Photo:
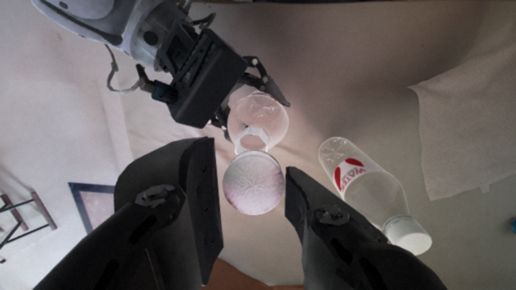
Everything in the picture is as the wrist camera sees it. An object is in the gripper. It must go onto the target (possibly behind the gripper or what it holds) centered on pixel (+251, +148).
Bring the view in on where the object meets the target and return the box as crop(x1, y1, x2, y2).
crop(200, 110, 320, 230)
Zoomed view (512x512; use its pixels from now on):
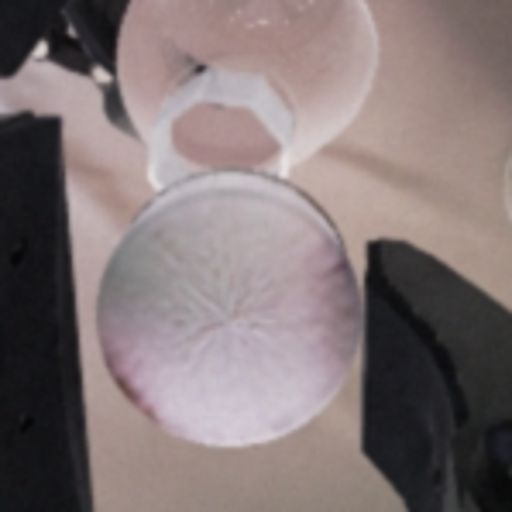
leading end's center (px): [232, 283]
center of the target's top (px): [218, 164]
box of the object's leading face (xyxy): [115, 167, 349, 398]
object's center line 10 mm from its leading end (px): [230, 303]
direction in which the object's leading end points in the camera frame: [0.01, -0.08, 1.00]
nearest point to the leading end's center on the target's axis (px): [191, 257]
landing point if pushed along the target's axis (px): [249, 185]
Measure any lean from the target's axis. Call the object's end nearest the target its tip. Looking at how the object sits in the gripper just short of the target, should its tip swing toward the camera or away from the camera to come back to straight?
Its tip should swing 17° toward the camera.
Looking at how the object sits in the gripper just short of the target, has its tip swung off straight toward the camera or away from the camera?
Its tip has swung 17° away from the camera.
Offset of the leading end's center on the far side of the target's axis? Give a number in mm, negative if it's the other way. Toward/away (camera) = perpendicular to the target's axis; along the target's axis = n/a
3
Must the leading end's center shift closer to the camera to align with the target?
yes
